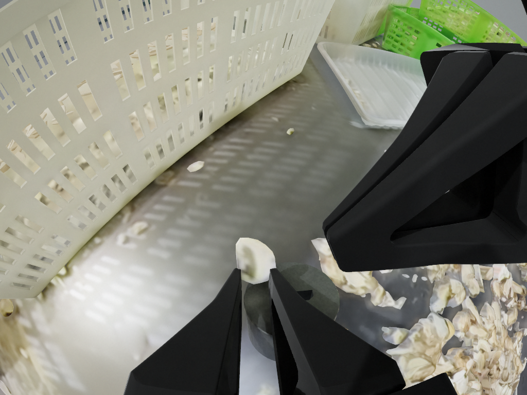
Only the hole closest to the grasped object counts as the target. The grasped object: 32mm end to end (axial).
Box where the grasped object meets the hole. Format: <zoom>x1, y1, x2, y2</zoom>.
<zoom>160, 170, 350, 360</zoom>
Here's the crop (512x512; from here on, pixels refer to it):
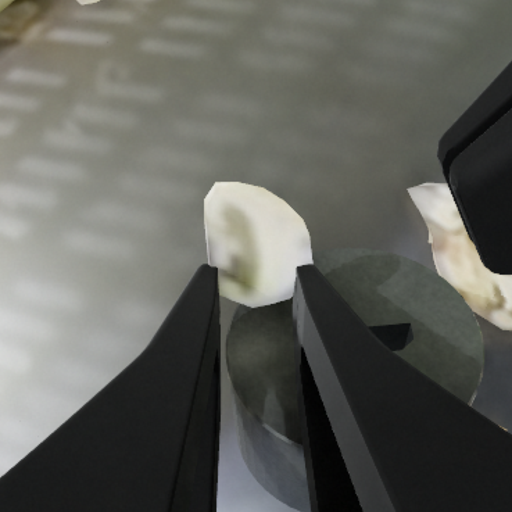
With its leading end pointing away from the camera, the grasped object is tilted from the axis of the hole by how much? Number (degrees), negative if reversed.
+2
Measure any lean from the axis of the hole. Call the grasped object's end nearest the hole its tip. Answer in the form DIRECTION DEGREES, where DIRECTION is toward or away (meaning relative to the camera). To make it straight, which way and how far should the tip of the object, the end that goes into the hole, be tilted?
toward 2
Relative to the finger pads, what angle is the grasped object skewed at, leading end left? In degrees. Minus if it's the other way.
-9
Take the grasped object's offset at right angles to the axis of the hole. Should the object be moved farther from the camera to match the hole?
No
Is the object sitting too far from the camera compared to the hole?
Yes
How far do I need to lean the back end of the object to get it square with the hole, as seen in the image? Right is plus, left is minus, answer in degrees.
7°
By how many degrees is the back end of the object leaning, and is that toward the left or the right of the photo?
7°, toward the left.
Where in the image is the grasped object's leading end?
(268, 302)
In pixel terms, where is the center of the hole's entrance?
(356, 341)
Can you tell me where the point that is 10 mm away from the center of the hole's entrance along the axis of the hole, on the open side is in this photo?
(361, 310)
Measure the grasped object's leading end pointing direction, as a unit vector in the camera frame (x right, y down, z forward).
[0.12, 0.82, 0.57]
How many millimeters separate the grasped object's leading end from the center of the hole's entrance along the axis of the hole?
7.9 mm
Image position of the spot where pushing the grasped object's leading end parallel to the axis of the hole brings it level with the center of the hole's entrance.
(269, 326)
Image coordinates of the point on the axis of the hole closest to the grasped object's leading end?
(360, 317)
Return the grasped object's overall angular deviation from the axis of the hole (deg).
7°
